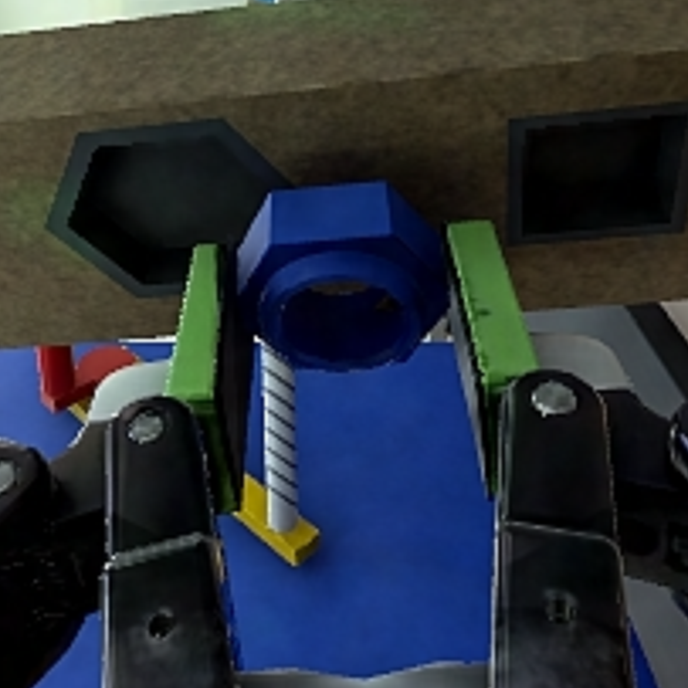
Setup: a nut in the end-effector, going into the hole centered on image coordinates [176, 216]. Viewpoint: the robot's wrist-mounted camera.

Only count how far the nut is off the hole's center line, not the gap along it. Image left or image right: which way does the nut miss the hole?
Image right
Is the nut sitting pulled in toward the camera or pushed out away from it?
Pulled in toward the camera, 3.8 mm.
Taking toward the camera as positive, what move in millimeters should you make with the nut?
-3.8 mm
